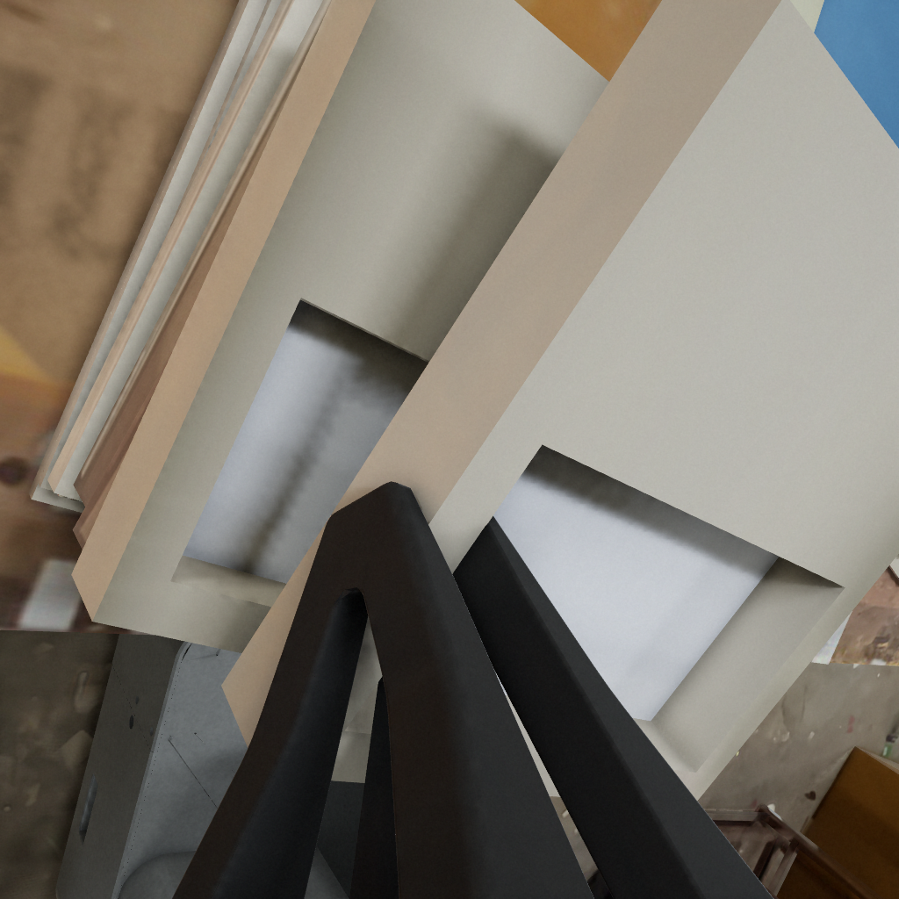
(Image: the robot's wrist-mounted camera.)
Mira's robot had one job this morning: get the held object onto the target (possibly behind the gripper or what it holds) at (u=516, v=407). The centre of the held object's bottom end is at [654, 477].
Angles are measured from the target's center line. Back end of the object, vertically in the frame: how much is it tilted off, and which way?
12°, down

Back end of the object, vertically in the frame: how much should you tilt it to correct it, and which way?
12°, up

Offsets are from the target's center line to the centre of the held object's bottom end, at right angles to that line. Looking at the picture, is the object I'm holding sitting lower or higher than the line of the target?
lower

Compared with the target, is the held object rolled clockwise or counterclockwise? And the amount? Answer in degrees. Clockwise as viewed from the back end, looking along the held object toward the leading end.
clockwise, 1 degree

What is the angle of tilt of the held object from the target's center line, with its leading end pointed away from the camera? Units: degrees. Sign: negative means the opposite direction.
-5

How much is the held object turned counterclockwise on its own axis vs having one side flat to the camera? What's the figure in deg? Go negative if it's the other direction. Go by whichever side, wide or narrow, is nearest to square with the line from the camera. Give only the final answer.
8

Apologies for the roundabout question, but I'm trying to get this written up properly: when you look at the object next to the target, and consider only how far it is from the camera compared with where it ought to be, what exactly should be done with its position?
Move it closer to the camera

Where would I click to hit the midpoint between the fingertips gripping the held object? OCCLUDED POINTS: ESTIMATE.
[405, 504]

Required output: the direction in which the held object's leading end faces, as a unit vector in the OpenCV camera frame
[-0.47, -0.50, 0.72]

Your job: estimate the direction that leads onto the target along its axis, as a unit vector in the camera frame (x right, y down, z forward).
[-0.51, -0.29, 0.81]

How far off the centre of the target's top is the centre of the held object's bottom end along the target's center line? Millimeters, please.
23.1 mm

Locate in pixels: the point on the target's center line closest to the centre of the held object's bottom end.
[591, 441]

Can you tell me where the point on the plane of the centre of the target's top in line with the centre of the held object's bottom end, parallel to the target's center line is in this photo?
[577, 441]
